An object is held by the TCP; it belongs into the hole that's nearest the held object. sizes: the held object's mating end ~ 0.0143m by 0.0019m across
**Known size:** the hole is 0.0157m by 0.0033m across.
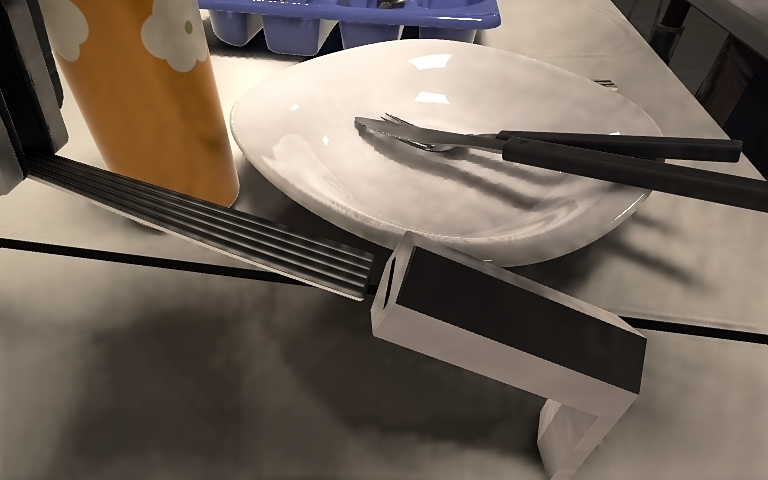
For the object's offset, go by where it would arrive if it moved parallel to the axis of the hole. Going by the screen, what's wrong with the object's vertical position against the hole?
It's low

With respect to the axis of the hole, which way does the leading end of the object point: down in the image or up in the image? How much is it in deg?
3° up

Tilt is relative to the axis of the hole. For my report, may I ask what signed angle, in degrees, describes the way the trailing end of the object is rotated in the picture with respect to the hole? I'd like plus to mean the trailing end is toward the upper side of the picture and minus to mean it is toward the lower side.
-3°

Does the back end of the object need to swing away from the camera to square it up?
No

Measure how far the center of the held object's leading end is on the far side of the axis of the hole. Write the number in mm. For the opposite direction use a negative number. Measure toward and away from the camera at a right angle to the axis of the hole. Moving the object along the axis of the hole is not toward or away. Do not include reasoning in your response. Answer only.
1.2

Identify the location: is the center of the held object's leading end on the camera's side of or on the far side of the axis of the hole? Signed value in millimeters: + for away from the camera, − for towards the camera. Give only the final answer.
1.2

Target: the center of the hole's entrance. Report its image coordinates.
(390, 280)

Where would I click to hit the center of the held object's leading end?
(370, 277)

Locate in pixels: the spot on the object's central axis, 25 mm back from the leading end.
(269, 243)

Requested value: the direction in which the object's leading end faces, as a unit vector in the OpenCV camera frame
[0.95, 0.32, 0.06]

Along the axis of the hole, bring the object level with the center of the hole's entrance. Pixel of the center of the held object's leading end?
(387, 284)
